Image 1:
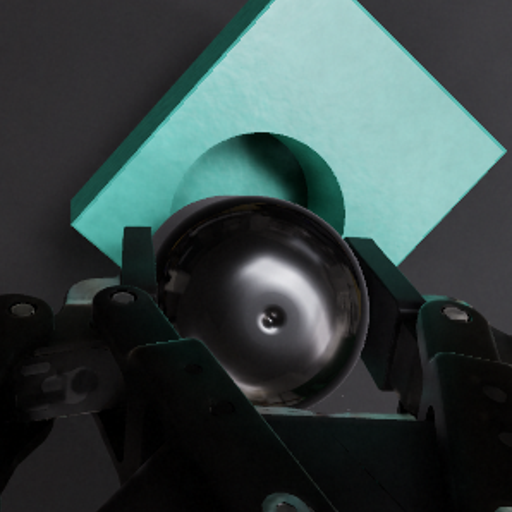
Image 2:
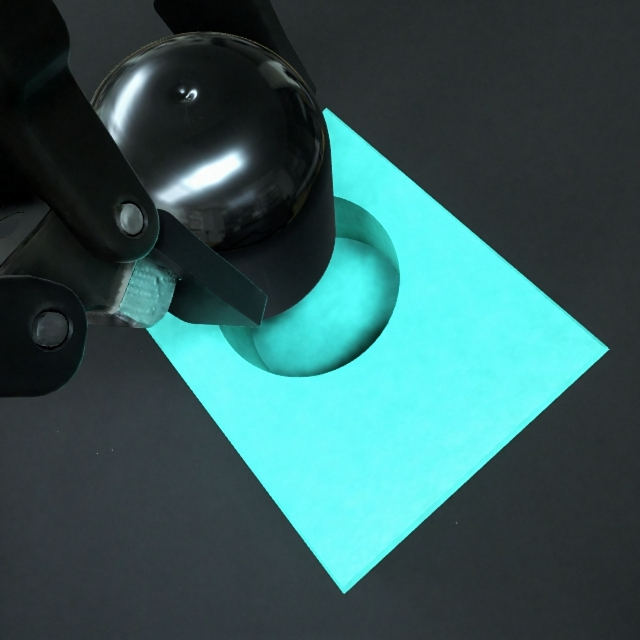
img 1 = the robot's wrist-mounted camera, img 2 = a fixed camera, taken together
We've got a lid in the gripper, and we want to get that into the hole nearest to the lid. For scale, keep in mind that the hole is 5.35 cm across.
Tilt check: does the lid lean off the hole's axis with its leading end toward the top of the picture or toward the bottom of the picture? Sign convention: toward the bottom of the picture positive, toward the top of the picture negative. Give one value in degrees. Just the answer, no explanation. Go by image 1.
10
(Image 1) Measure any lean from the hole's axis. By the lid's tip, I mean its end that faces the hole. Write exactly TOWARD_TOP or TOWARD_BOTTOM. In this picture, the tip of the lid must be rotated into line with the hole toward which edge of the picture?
TOWARD_TOP
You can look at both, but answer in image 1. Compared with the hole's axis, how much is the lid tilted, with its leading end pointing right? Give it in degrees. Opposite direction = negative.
4
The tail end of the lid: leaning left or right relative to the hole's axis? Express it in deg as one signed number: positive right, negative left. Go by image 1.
-4
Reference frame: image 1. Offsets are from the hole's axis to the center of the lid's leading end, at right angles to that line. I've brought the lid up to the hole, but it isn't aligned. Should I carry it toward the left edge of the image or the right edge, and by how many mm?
The right edge, 10.2 mm
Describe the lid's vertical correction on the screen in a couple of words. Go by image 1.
Move it up
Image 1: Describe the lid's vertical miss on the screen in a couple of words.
Too far down
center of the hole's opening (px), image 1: (257, 221)
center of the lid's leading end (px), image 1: (228, 285)
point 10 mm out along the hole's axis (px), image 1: (268, 228)
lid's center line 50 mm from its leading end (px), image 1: (268, 317)
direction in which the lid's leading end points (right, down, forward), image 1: [0.03, 0.03, 1.00]
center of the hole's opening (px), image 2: (302, 281)
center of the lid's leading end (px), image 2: (239, 233)
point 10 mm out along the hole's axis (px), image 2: (292, 268)
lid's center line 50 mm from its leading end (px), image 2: (187, 104)
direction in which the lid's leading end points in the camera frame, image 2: [0.05, 0.32, 0.95]
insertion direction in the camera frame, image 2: [0.23, 0.26, 0.94]
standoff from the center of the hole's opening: 8.0 mm
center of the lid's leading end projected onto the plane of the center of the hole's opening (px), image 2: (250, 245)
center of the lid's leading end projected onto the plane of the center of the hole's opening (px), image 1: (222, 277)
